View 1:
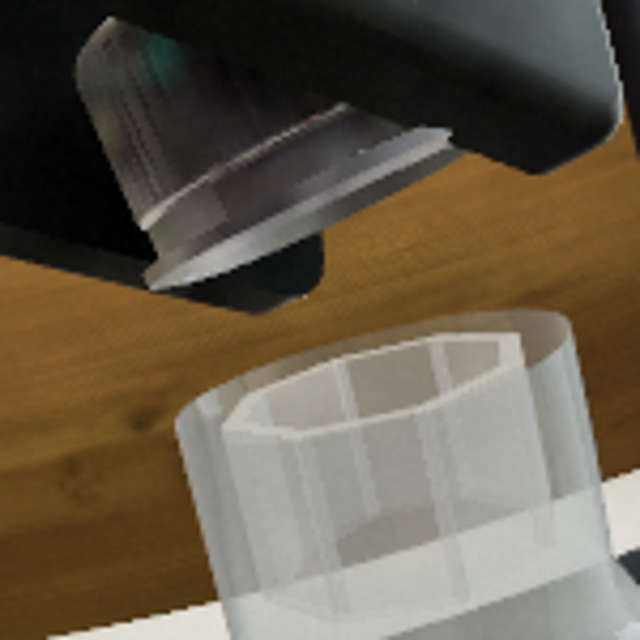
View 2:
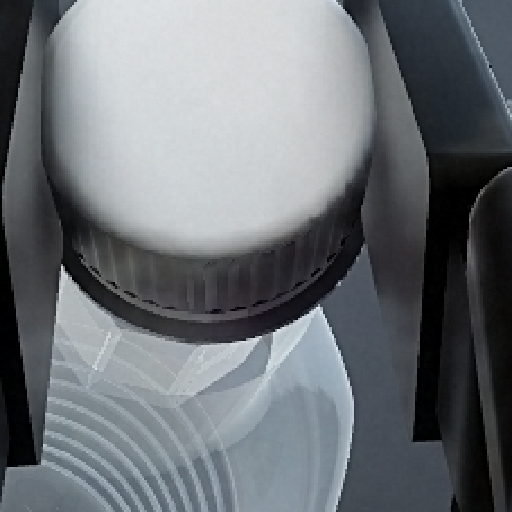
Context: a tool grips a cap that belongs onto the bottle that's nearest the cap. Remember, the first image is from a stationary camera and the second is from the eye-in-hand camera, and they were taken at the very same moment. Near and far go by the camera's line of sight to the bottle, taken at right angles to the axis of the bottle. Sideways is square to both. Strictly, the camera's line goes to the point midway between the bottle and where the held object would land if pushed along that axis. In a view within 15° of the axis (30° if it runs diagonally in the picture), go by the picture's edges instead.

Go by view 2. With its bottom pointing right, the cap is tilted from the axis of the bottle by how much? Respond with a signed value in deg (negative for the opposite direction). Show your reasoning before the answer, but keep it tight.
Bottom at (208, 184)
10 mm back along its center line: (207, 128)
If it were straight, that would be at (237, 126)
The difference has a component of 25.9 px left
At about 13.1 px/mm, that's 25.9 / 13.1 = 2.0 mm
Its tail end leans asin(2.0 / 10) = 12° that way, so its bottom points right
Final answer: 12
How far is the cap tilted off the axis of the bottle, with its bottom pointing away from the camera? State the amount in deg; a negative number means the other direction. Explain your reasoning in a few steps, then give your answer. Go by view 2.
Bottom at (208, 184)
10 mm back along its center line: (207, 128)
If it were straight, that would be at (237, 126)
The difference has a component of 13.8 px toward the camera
At about 11.16 px/mm, that's 13.8 / 11.16 = 1.2 mm
Its tail end leans asin(1.2 / 10) = 7° that way, so its bottom points away from the camera
Final answer: 7
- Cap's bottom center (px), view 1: (341, 210)
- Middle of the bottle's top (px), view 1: (375, 380)
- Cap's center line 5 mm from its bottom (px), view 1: (309, 143)
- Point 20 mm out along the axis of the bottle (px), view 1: (303, 93)
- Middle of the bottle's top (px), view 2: (175, 246)
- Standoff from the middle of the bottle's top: 11.8 mm
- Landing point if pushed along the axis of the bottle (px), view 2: (179, 242)
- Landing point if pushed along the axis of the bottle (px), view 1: (382, 378)
